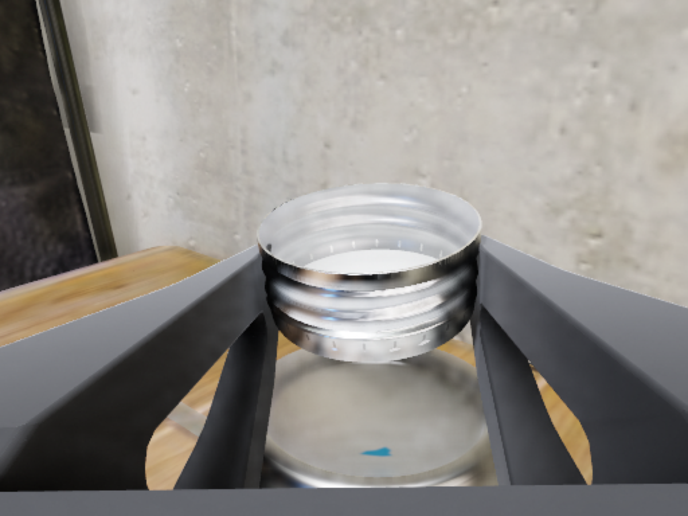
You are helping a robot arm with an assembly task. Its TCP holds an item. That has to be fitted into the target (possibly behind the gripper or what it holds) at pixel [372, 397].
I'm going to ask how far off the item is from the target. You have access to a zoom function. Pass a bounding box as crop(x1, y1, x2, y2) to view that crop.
crop(70, 96, 490, 516)
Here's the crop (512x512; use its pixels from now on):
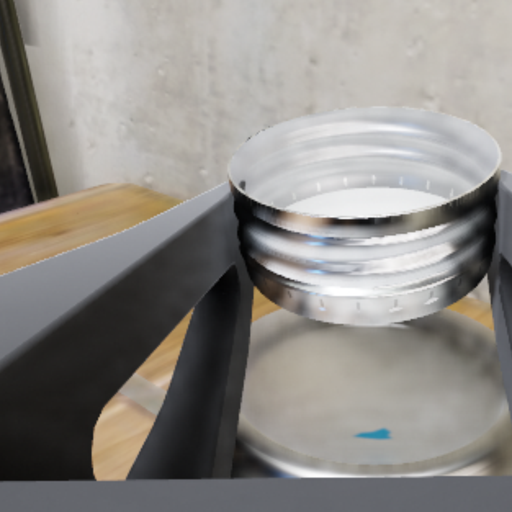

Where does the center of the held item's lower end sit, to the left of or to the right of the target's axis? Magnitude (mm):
0.3 mm left

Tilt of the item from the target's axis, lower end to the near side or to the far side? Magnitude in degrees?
7 degrees to the far side

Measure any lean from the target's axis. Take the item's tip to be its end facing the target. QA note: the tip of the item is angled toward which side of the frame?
Right

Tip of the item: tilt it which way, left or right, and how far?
3° to the left
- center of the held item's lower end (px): [368, 254]
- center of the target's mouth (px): [368, 367]
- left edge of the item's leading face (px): [248, 258]
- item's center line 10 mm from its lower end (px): [365, 196]
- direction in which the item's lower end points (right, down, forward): [0.07, 0.89, 0.45]
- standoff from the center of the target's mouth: 19.8 mm
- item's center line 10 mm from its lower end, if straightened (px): [369, 193]
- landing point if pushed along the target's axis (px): [366, 366]
